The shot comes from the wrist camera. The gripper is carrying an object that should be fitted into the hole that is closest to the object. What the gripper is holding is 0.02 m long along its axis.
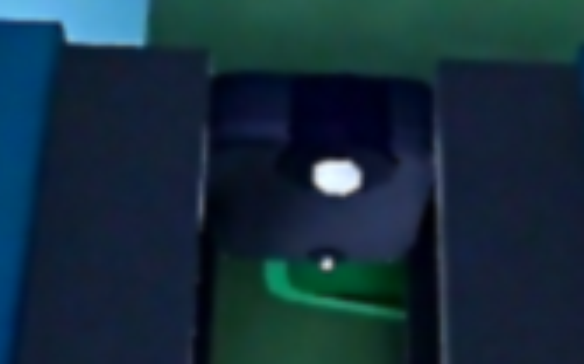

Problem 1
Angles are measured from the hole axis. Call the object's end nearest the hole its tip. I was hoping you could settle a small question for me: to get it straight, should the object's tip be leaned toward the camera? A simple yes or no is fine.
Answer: Yes
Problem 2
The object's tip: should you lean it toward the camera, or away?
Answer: toward
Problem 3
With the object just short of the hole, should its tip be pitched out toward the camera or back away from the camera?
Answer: Out toward the camera
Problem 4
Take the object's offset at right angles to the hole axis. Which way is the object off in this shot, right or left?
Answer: It's off to the left.
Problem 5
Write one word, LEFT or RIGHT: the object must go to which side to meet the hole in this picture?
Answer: RIGHT
